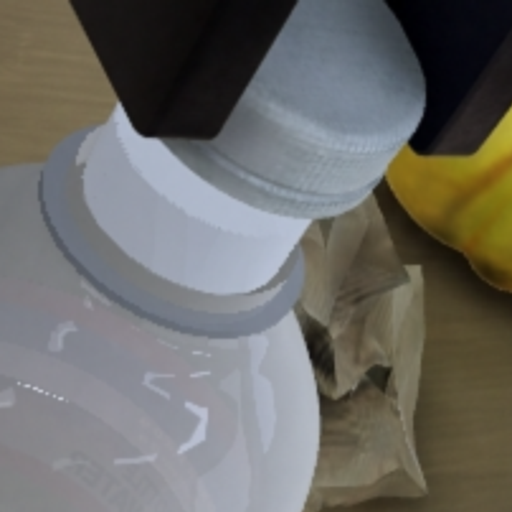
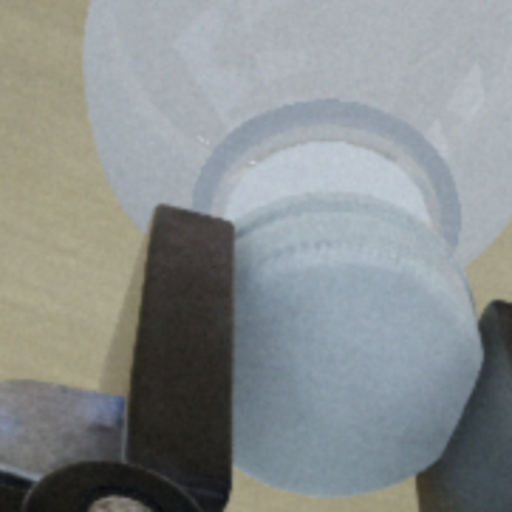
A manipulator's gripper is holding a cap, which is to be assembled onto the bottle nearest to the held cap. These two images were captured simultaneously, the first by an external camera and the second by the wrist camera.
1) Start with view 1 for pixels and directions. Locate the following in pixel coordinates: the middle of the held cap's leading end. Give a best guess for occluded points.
(255, 104)

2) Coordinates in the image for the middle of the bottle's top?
(222, 154)

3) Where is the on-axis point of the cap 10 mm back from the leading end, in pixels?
(303, 38)

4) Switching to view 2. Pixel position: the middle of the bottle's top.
(328, 280)

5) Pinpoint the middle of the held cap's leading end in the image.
(327, 321)

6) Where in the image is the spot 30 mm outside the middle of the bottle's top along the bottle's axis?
(339, 476)

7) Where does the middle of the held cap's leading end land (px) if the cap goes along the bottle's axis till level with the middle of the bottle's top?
(325, 279)

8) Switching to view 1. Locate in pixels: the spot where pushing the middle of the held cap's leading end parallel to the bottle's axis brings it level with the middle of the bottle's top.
(224, 155)

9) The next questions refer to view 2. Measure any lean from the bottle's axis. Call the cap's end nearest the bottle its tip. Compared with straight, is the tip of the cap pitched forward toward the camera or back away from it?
The tip is pitched back away from the camera.

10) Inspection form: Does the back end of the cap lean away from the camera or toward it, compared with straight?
The back end leans 5° toward the camera.

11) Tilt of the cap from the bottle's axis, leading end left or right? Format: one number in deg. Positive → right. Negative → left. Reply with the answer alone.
-2

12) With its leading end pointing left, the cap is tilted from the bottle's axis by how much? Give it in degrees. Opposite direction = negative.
2
